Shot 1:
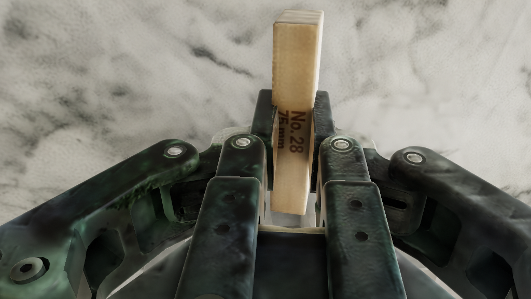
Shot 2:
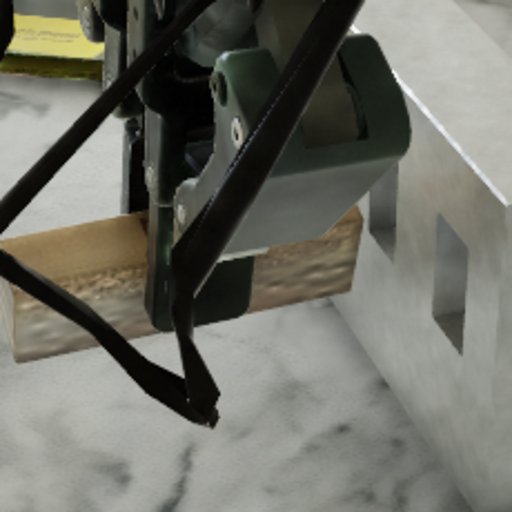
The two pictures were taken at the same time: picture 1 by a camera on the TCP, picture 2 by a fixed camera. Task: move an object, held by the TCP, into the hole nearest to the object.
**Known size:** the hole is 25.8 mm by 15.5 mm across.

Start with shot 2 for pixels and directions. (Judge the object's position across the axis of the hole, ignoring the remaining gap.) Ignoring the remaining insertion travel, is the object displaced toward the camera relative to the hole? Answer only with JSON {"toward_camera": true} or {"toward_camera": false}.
{"toward_camera": false}
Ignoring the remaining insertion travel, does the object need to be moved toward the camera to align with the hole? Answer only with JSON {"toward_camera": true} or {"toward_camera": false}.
{"toward_camera": true}
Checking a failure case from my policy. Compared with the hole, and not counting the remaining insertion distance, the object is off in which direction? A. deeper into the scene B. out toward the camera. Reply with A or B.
A
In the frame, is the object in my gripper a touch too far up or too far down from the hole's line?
down
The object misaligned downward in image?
Yes
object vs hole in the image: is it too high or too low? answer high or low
low
